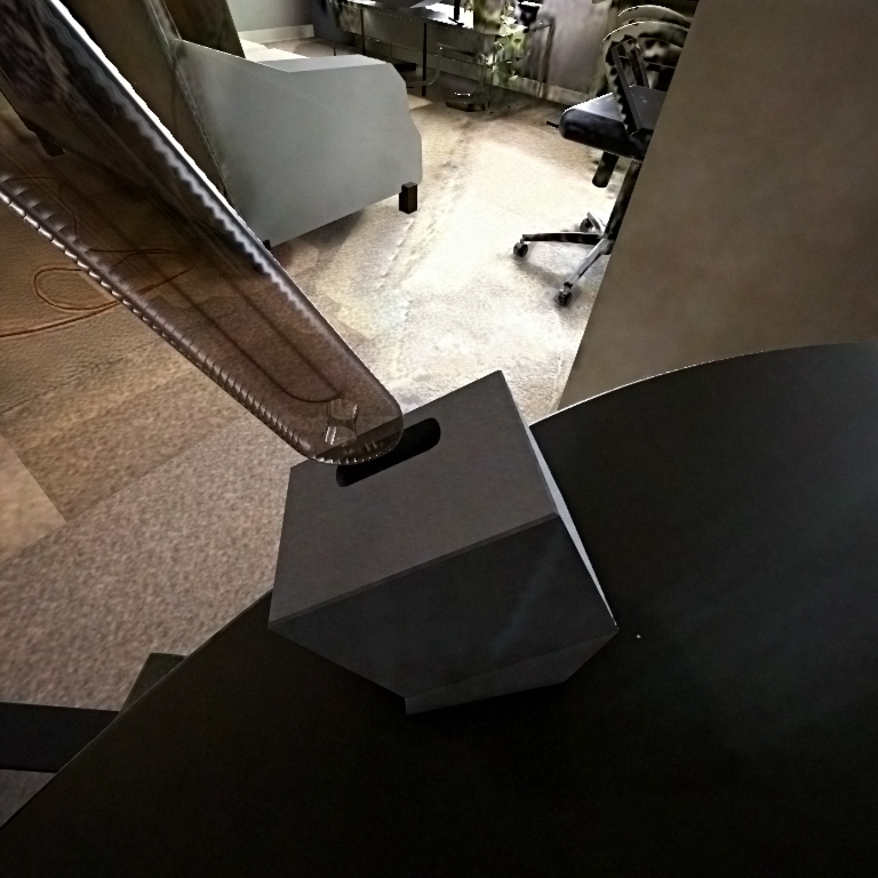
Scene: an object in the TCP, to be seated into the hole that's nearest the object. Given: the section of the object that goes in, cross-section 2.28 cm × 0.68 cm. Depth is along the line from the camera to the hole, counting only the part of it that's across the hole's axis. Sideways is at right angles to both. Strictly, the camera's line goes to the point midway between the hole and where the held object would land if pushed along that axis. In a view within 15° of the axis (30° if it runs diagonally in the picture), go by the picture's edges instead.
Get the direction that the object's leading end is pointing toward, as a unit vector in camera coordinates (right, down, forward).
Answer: [0.42, 0.54, 0.73]
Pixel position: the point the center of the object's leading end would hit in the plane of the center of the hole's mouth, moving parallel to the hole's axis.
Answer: (379, 460)
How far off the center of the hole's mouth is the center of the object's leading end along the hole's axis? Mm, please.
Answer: 3 mm
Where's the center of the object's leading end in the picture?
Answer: (371, 451)
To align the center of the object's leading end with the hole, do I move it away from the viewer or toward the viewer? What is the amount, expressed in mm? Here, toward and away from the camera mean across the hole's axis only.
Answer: 1 mm away
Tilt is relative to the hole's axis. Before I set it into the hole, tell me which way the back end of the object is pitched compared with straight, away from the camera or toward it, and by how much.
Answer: Toward the camera by 5°
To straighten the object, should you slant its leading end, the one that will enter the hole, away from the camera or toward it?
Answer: toward
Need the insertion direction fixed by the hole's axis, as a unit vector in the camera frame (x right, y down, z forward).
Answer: [0.43, 0.62, 0.66]
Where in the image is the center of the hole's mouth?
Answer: (386, 452)
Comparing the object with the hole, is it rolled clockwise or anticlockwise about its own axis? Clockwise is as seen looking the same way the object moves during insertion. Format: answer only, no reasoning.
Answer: clockwise
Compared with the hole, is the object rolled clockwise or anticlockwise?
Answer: clockwise
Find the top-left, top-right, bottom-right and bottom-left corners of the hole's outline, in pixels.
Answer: (336, 460), (437, 413), (443, 443), (335, 491)
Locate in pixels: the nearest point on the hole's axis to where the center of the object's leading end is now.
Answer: (378, 443)
